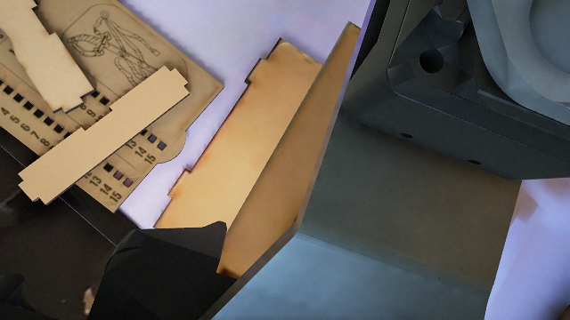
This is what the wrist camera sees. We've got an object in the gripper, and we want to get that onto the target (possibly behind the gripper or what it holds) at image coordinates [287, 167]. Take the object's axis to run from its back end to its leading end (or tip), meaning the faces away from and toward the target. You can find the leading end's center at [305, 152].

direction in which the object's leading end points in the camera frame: [-0.23, 0.28, 0.93]
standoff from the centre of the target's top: 47.8 mm
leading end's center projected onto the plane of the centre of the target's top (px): [282, 171]

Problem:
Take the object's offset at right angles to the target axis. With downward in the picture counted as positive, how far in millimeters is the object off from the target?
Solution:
+2.4 mm

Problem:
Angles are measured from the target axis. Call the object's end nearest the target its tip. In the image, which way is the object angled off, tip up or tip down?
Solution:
Tip down

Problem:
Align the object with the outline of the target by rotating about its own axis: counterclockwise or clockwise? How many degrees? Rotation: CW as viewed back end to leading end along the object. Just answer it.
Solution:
1.4° clockwise

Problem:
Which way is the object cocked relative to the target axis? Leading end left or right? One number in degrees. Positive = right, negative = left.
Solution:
-1.2
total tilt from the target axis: 5.0°
